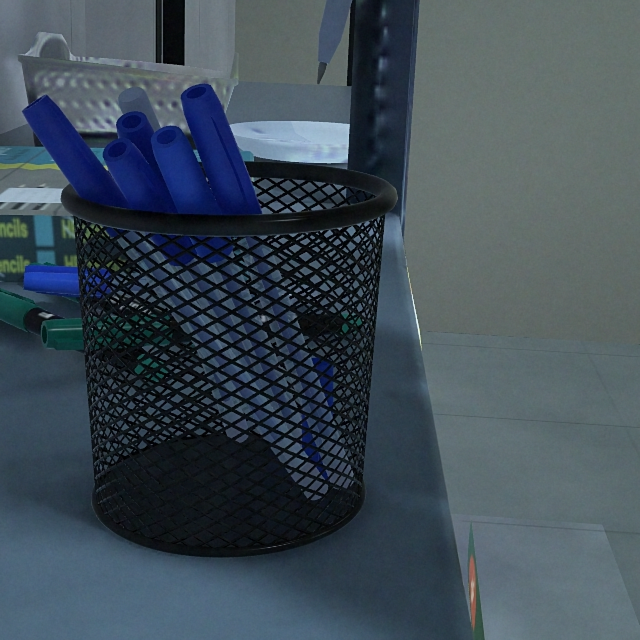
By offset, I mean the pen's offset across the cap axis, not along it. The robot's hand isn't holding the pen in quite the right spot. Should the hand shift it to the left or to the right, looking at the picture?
It should shift it to the right.
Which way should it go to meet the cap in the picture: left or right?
Right
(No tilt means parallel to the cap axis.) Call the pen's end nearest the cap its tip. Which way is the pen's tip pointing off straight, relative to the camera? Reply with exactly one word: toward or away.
toward
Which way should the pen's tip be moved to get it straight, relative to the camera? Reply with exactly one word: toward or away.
away
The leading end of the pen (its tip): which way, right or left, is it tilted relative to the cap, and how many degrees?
Left, 14°
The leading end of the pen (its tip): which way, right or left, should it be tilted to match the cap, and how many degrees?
Right, 14°
